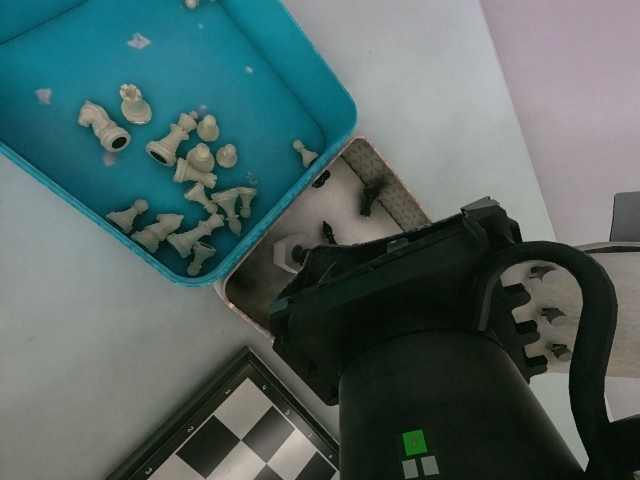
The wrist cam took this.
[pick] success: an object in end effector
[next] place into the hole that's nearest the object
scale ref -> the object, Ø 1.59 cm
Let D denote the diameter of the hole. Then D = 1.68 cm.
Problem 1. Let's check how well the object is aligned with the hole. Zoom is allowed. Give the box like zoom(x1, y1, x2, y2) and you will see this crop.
zoom(250, 200, 350, 300)
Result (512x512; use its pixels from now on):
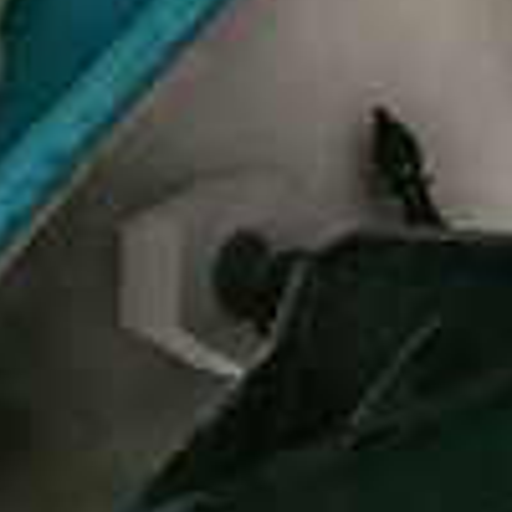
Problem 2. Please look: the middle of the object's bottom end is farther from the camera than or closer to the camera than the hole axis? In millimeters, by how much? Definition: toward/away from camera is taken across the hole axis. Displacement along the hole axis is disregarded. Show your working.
Leading end at (291, 299), hole at (263, 277)
Gap along the axis ≈ 0.7 mm
Pushed straight in, it lands at (289, 299)
Its miss has a component of 27.2 px farther from the camera
Scale that way ≈ 5.9 px/mm
Offset = 27.2 / 5.9 = 4.6 mm
Final answer: 4.6 mm farther
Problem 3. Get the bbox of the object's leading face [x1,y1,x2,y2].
[245, 248, 335, 350]
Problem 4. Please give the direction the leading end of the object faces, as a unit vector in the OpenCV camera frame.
[-0.50, 0.04, 0.86]
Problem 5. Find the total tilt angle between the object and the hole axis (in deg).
4
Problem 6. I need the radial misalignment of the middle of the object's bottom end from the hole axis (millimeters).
5.6
